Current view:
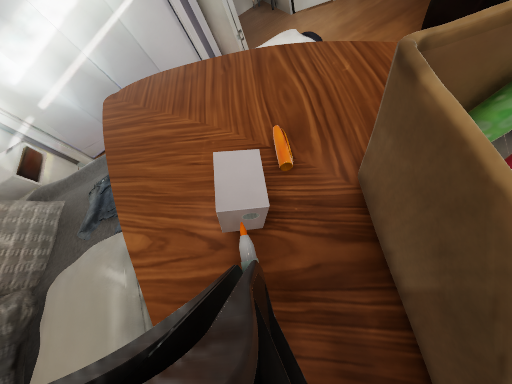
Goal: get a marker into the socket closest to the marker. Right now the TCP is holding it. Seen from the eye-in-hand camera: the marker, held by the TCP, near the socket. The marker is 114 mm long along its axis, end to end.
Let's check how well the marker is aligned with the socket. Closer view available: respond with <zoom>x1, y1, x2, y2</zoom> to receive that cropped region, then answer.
<zoom>190, 180, 290, 280</zoom>
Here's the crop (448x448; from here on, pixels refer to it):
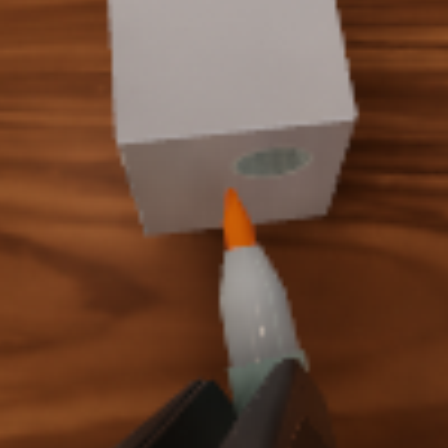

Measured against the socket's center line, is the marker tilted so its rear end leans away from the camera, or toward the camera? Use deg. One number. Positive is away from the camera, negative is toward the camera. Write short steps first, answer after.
If it were straight, the marker would be seen about 71° from end-on
It's seen about 85° from end-on
Its rear end leans 85 - 71 = 14° away from the camera, so its leading end points toward the camera
Answer: 14

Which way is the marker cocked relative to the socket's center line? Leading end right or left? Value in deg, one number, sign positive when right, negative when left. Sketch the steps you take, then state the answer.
Leading end at (229, 187)
20 mm back along its center line: (256, 319)
If it were straight, that would be at (243, 319)
The difference has a component of 11.8 px right
At about 6.87 px/mm, that's 11.8 / 6.87 = 1.7 mm
Its rear end leans asin(1.7 / 20) = 5° that way, so its leading end points left
Answer: -5

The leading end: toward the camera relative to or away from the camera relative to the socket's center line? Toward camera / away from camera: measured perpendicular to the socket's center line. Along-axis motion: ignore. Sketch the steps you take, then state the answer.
Leading end at (229, 187), socket at (272, 163)
Gap along the axis ≈ 4.6 mm
Pushed straight in, it lands at (226, 159)
Its miss has a component of 9.7 px toward the camera
Scale that way ≈ 2.24 px/mm
Offset = 9.7 / 2.24 = 4.3 mm
Answer: Toward

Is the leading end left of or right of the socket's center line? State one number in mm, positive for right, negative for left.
-7.1
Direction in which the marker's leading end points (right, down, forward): [-0.22, -0.95, 0.22]
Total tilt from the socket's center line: 15°
